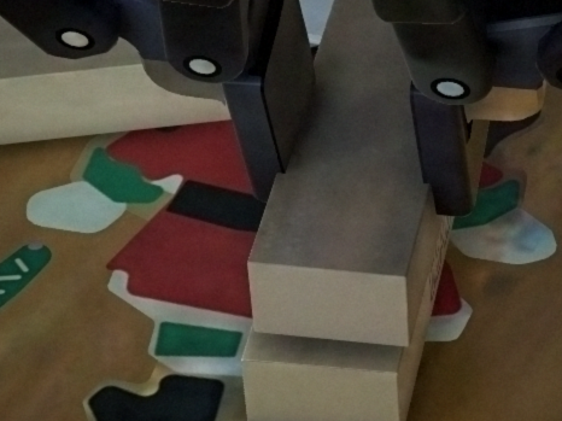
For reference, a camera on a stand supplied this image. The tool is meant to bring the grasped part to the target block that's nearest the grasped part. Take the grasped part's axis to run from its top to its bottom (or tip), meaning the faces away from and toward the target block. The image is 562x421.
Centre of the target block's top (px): [363, 206]
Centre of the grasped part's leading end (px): [378, 178]
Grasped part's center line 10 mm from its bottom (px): [375, 129]
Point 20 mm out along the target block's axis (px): [356, 108]
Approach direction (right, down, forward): [0.05, 0.78, 0.63]
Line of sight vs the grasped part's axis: 49.9 deg
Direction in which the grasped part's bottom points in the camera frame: [0.05, 0.77, 0.64]
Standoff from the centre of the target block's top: 3.6 mm
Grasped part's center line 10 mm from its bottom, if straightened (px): [375, 129]
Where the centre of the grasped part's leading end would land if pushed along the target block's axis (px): [379, 195]
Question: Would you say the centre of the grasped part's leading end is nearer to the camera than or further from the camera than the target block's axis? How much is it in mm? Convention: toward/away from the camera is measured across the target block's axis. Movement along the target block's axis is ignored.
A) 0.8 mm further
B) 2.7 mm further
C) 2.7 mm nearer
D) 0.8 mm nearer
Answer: B
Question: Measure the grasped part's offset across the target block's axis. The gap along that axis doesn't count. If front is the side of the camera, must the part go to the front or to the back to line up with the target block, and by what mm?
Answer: To the front, 2.7 mm.
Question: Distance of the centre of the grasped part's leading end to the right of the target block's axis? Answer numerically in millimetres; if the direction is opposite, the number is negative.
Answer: +2.7
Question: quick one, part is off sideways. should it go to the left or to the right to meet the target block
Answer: to the left
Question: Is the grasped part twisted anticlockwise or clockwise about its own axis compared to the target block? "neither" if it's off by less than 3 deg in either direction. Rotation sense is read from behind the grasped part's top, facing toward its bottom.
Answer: neither
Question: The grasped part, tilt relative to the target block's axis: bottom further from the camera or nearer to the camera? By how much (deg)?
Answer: Further, 1.0 deg
